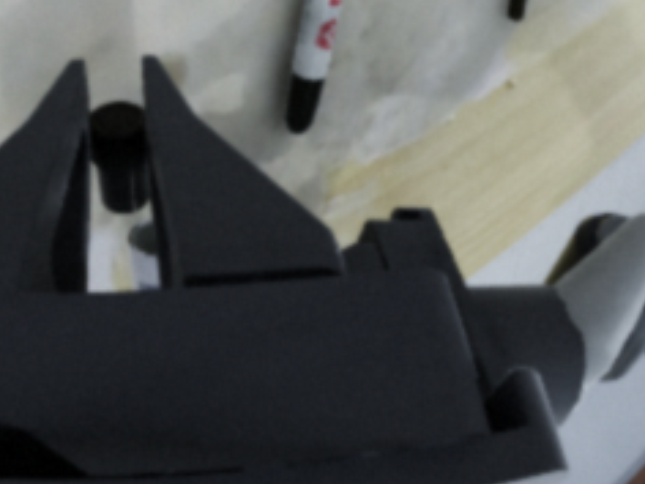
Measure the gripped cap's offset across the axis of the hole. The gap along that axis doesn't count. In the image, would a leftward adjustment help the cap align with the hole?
No
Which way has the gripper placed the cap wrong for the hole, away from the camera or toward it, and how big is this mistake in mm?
Toward the camera, 6 mm.
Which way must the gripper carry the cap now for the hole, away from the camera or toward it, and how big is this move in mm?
Away from the camera, 6 mm.
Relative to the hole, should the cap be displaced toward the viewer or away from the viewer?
Away from the viewer
